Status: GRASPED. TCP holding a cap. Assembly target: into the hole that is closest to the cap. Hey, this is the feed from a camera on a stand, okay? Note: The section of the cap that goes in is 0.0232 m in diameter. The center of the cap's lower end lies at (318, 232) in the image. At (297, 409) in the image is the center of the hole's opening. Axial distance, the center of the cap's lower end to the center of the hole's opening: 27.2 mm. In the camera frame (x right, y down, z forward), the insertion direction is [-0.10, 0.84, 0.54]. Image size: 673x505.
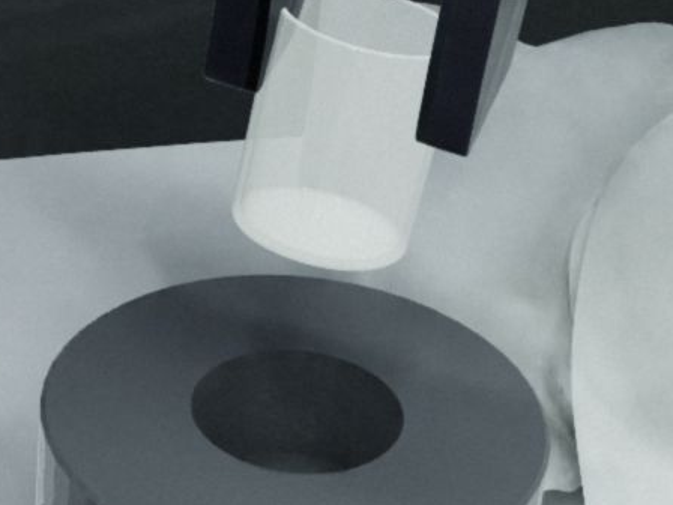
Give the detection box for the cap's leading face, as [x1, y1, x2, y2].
[229, 193, 405, 274]

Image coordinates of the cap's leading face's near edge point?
(315, 269)

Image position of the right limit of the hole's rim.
(403, 421)

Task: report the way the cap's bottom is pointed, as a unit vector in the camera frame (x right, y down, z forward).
[-0.23, 0.88, 0.41]

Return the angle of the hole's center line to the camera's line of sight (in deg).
55

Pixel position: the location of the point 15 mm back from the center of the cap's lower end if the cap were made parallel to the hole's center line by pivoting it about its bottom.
(329, 128)

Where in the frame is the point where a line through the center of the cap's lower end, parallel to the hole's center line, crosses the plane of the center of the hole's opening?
(299, 409)

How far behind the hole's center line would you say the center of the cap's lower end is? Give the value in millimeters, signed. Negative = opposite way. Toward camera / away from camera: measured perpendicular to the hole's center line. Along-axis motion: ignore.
0

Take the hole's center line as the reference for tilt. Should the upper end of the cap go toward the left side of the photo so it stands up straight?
Yes

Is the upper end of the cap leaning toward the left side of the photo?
No

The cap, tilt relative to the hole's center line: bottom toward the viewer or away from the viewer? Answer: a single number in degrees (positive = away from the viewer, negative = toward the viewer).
-8
